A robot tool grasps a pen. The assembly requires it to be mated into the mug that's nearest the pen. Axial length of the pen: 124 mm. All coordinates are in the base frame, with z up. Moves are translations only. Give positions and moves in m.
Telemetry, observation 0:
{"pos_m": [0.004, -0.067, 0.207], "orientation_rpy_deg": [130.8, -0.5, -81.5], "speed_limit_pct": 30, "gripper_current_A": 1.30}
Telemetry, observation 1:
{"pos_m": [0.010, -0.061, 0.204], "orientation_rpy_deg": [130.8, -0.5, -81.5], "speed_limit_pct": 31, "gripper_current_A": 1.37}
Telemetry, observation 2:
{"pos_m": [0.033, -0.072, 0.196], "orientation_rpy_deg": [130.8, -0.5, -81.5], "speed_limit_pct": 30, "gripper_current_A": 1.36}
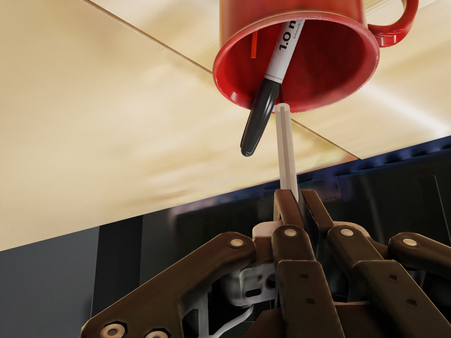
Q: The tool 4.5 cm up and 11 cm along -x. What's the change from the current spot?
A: [-0.110, 0.000, 0.045]
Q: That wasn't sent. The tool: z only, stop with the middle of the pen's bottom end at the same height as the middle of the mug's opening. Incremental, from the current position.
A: [0.000, 0.000, -0.002]
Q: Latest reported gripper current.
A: 1.36 A
